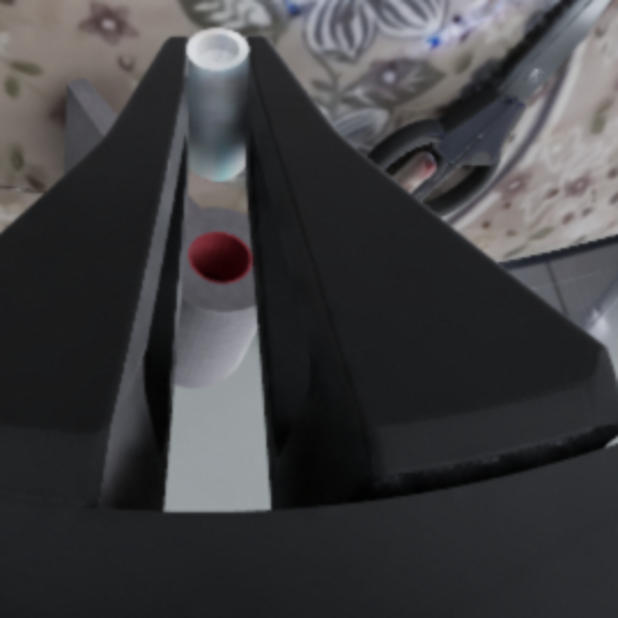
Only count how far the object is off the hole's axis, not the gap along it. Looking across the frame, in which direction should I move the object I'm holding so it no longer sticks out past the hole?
To the right.
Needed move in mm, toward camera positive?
3.8 mm
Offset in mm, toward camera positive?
-3.8 mm
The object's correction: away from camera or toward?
Toward the camera.
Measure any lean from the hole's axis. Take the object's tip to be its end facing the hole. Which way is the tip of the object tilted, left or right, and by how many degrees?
Right, 8.1 degrees
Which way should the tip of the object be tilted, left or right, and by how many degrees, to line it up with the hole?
Left, 8.1 degrees
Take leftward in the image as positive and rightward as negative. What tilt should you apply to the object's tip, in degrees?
8.1°
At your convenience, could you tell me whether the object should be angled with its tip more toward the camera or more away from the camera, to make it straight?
Toward
